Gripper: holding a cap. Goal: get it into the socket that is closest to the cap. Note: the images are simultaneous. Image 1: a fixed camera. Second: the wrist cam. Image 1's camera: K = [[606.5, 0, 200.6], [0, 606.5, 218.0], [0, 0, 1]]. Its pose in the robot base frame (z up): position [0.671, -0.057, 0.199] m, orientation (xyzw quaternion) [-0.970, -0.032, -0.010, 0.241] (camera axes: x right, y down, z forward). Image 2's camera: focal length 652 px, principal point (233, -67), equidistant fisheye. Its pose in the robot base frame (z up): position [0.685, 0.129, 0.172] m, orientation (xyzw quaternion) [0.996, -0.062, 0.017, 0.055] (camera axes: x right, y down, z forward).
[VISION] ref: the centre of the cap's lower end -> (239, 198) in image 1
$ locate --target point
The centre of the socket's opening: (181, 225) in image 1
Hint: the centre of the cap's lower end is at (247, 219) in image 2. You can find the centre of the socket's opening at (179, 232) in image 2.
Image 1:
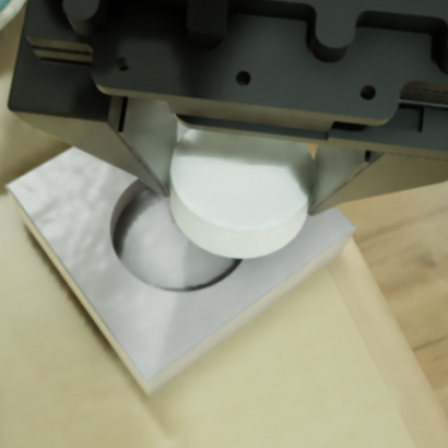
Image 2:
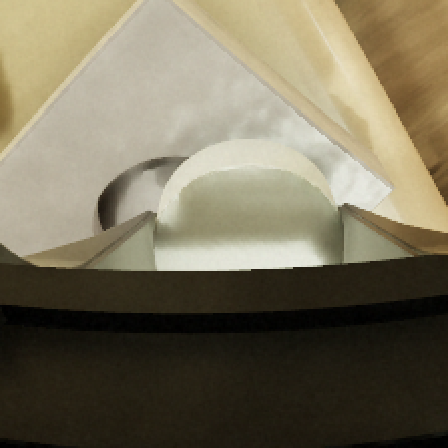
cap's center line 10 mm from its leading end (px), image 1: (241, 180)
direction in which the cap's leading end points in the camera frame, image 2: [-0.01, -0.03, 1.00]
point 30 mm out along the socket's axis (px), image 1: (181, 177)
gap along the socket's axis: 8.3 mm
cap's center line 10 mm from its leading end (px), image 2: (248, 237)
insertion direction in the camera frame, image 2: [-0.04, -0.11, 0.99]
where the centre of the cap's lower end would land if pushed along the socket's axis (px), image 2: (245, 203)
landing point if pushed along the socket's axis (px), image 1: (236, 211)
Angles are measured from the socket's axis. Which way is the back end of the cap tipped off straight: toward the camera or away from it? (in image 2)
The back end is tipped toward the camera.
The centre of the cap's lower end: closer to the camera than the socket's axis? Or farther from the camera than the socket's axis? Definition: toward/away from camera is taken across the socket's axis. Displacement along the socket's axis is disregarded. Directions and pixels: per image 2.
closer
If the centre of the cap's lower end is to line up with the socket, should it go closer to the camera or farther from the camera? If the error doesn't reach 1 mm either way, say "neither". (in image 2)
farther
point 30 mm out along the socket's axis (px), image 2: (175, 300)
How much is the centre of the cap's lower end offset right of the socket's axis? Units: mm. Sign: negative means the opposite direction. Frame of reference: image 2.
17.3
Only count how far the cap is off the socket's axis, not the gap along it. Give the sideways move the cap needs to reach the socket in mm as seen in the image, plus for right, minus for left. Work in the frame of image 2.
-17.3 mm
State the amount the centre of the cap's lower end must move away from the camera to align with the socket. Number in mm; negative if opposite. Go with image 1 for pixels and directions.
-7.5
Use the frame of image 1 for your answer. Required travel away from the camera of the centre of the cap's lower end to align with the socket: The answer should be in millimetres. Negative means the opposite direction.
-7.5
